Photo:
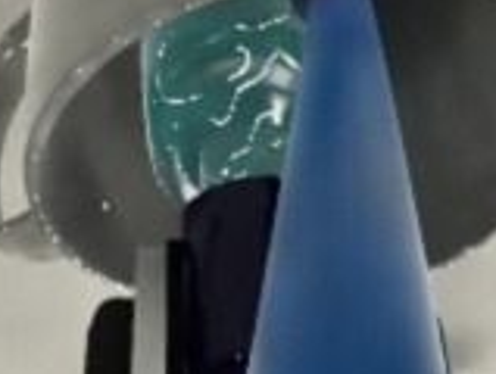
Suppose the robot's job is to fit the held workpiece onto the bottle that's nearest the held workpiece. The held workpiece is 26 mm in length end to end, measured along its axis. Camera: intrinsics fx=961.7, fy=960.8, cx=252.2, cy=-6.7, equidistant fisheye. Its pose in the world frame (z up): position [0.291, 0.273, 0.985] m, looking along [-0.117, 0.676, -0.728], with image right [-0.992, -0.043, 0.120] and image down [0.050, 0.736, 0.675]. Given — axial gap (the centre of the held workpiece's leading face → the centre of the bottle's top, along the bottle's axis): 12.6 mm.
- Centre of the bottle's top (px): (247, 155)
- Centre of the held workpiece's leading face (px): (257, 215)
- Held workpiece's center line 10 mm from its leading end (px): (263, 276)
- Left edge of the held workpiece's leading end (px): (180, 223)
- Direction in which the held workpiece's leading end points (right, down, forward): [-0.08, -0.73, 0.68]
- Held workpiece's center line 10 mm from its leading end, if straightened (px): (265, 274)
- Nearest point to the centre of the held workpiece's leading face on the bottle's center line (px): (257, 222)
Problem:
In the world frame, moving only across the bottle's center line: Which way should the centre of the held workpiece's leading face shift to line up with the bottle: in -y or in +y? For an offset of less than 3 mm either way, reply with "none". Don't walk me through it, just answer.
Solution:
none
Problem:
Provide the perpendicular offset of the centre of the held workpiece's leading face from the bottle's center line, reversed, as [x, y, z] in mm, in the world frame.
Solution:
[-0.1, 1.9, 0.0]
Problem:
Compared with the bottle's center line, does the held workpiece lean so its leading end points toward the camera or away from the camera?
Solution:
Toward
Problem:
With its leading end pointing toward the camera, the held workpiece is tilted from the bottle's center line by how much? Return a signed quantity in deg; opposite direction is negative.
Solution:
+4
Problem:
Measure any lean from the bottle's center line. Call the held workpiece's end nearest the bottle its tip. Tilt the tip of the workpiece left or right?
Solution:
Left
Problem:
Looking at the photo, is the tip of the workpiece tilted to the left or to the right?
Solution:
To the right.
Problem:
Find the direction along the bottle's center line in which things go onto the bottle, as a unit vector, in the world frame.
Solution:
[0.00, 0.00, -1.00]
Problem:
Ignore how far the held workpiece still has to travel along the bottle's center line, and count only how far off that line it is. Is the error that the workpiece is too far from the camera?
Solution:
No
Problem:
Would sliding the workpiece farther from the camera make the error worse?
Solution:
No
